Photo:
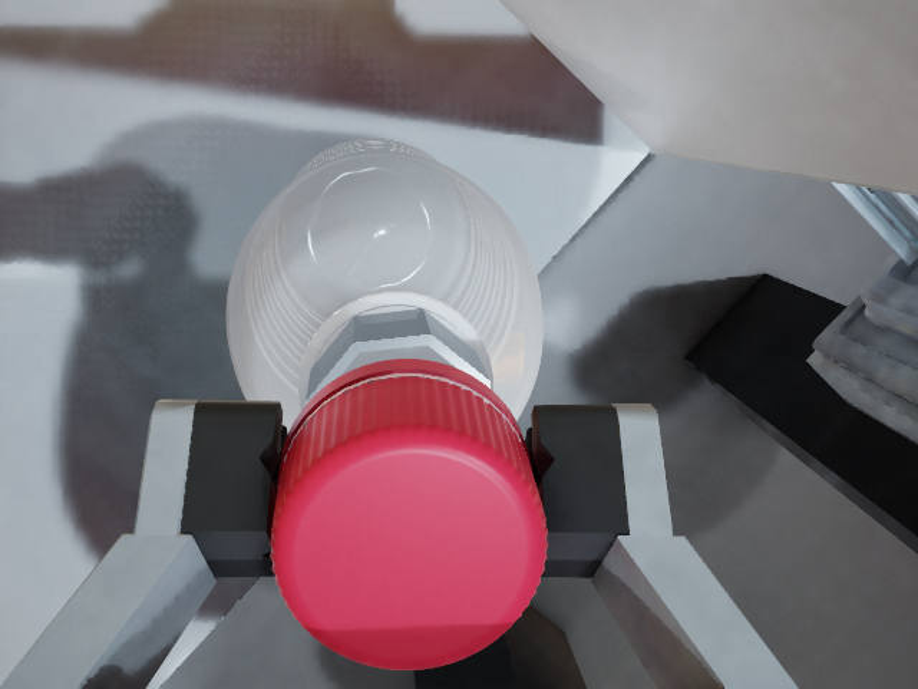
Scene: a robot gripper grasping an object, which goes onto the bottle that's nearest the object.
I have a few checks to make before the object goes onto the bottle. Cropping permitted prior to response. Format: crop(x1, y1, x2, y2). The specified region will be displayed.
crop(160, 299, 550, 689)
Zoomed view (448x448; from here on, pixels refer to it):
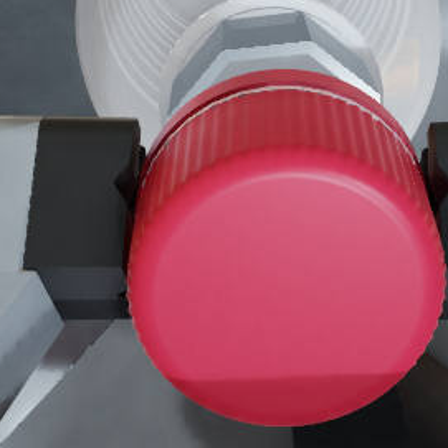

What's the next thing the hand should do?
Tilt the object's tail end 5.0° towards the camera, pivoting on its leading end. Shift the object 4.3 mm towards the camera. Then push it straight on.

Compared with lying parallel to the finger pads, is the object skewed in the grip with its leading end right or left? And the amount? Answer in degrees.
1.8° left
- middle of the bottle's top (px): (278, 147)
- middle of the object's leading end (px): (282, 201)
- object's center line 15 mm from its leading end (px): (286, 266)
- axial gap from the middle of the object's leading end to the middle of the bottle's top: 6.1 mm
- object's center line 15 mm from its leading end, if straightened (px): (289, 253)
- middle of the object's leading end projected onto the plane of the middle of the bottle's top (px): (279, 183)
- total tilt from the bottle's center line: 5.3°
